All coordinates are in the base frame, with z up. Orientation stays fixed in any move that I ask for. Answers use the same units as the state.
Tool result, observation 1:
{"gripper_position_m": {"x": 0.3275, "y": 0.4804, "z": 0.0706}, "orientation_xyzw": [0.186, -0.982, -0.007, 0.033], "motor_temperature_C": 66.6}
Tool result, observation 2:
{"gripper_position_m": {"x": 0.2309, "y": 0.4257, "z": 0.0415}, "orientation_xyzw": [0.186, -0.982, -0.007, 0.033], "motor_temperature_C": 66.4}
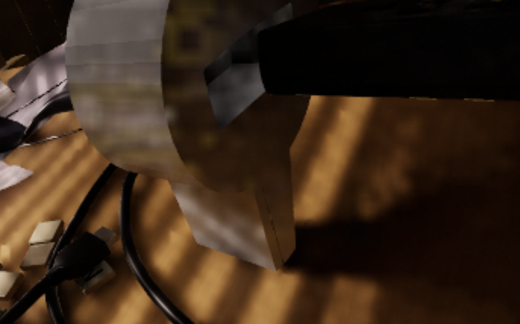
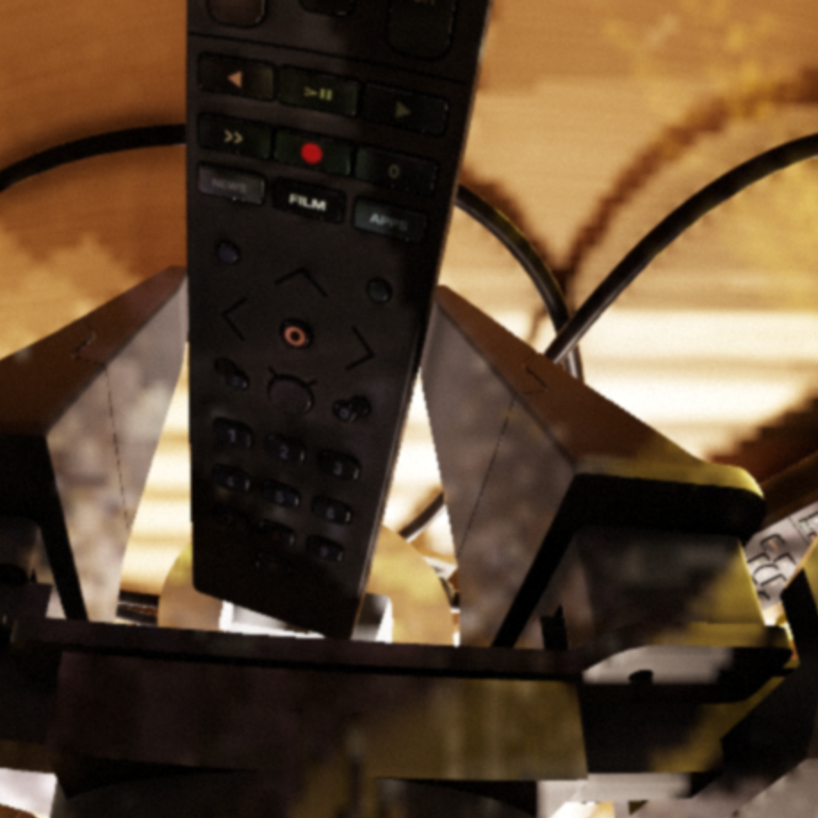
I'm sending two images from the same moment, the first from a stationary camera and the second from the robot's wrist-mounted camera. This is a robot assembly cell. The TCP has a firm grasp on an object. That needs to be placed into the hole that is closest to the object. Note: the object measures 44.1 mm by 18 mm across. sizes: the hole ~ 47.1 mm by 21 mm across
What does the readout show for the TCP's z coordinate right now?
0.0415 m
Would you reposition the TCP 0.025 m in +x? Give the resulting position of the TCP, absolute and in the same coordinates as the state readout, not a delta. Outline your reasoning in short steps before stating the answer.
Now at {"x": 0.2309, "y": 0.4257, "z": 0.0415}
Move by {"x": 0.0250, "y": 0.0000, "z": 0.0000}
x: 0.2309 + 0.0250 = 0.2559
y: 0.4257 + 0.0000 = 0.4257
z: 0.0415 + 0.0000 = 0.0415
=> {"x": 0.2559, "y": 0.4257, "z": 0.0415}
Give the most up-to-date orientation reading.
[0.186, -0.982, -0.007, 0.033]
